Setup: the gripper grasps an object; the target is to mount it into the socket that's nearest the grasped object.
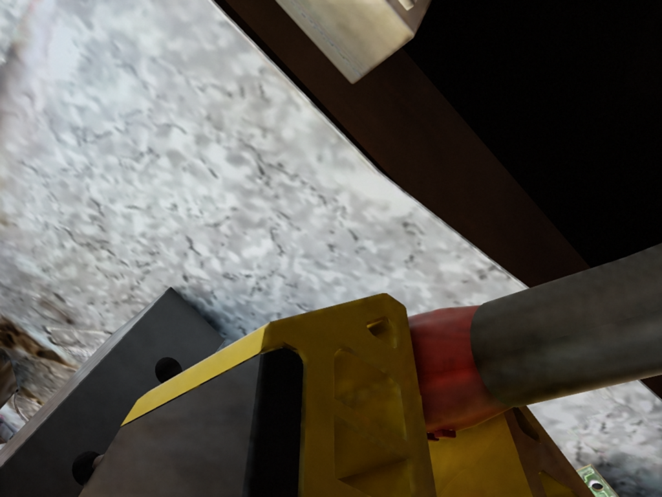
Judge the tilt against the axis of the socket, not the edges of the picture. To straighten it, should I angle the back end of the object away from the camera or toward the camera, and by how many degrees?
Away from the camera, 3 degrees
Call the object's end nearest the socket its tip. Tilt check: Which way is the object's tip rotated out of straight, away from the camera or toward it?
The tip is rotated 3° away from the camera.
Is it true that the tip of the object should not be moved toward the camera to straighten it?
No
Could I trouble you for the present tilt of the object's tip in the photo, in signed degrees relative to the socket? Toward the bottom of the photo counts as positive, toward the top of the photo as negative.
-5°
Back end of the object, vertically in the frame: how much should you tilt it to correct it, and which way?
5°, up
